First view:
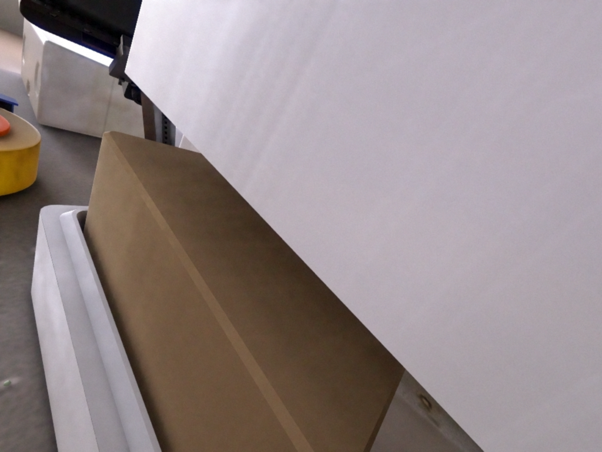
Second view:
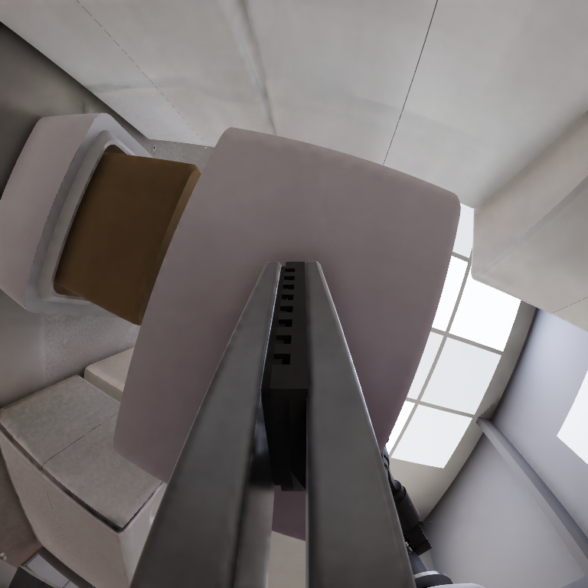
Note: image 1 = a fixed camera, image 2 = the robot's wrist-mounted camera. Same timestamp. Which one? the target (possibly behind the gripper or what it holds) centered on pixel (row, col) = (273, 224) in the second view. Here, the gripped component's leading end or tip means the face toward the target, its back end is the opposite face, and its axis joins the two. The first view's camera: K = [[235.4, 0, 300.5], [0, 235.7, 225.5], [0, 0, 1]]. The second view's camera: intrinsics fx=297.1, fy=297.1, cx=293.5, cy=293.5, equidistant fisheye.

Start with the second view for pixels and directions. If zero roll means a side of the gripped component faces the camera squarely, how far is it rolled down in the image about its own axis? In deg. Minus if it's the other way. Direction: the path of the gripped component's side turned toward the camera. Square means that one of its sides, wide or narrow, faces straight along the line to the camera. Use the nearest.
3
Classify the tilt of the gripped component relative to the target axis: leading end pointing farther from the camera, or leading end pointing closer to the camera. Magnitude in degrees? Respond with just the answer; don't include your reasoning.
0°
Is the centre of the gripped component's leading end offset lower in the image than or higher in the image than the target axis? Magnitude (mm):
Lower, 19.0 mm
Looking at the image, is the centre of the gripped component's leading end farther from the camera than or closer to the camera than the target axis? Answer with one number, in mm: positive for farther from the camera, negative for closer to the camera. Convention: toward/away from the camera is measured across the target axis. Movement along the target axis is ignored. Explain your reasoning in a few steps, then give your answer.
The second view: leading end at (247, 310), target at (224, 273)
The first view: leading end at (329, 204), target at (248, 227)
Let g be the gap along the axis, d the offset away from the second view's camera, and s the offset downward in the second view
s ≈ 19.0 mm
In the second view it looks 21.3 mm out along the axis: 0.94 g + 0.35 d - 0.02 s = 21.3
In the first view it looks 29.7 mm across the axis (right is positive): -0.76 d + 0.65 s = 29.7
Solving: g = 31.6 mm, d = -22.8 mm
Final answer: -22.8
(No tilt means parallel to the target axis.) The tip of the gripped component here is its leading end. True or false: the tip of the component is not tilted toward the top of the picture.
False
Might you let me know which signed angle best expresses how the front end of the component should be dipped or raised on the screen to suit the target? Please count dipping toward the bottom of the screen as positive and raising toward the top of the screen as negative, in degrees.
+2°
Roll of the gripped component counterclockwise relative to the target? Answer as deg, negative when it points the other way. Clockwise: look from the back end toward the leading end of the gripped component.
0
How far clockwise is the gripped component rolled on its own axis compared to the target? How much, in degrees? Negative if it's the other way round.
0
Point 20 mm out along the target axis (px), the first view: (265, 194)
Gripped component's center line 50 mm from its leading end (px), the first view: (394, 107)
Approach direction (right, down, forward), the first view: [-0.49, 0.79, 0.36]
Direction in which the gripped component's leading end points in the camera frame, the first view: [-0.51, 0.79, 0.34]
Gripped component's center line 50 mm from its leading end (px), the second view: (321, 337)
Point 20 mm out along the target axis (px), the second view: (248, 281)
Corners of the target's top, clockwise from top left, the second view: (194, 161), (265, 250), (240, 324), (133, 325)
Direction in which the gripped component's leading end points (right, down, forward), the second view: [-0.93, -0.34, 0.12]
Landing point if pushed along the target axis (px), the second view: (204, 294)
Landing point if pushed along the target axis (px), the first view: (298, 252)
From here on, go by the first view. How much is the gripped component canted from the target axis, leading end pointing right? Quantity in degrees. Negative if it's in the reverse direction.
-1
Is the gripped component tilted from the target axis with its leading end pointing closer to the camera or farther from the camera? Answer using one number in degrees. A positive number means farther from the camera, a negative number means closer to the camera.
-1
